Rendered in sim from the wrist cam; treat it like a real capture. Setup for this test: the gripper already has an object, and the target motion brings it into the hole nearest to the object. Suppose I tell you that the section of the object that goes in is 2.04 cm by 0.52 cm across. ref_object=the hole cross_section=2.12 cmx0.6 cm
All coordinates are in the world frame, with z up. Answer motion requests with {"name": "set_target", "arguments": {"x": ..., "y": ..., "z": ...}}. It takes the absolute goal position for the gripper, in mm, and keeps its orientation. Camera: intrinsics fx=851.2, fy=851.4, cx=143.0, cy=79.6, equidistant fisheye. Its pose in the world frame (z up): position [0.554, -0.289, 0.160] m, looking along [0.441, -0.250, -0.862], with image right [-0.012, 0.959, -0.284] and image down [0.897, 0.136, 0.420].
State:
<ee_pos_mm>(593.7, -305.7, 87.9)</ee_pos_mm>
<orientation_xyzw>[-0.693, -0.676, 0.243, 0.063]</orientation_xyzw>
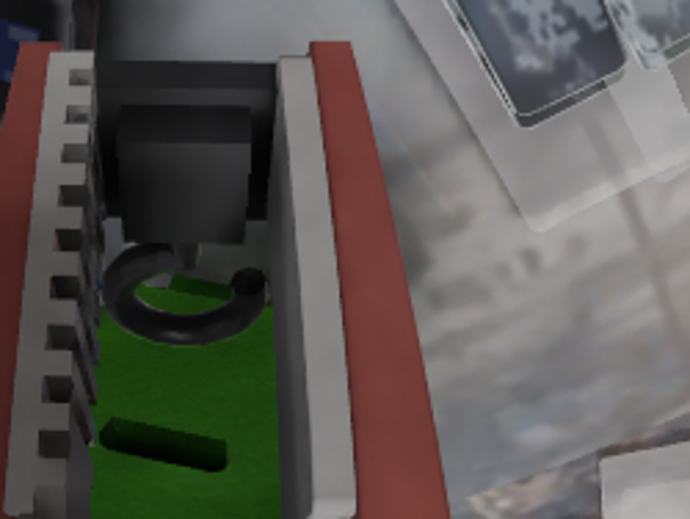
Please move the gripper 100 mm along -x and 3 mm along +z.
{"name": "set_target", "arguments": {"x": 493.7, "y": -305.7, "z": 90.9}}
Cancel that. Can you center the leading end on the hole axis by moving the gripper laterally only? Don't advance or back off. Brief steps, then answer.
Now at (593.7, -305.7, 87.9)
Move by (0.2, -3.1, 0.9)
x: 593.7 + 0.2 = 593.9
y: -305.7 - 3.1 = -308.8
z: 87.9 + 0.9 = 88.8
Final answer: {"name": "set_target", "arguments": {"x": 593.9, "y": -308.8, "z": 88.8}}
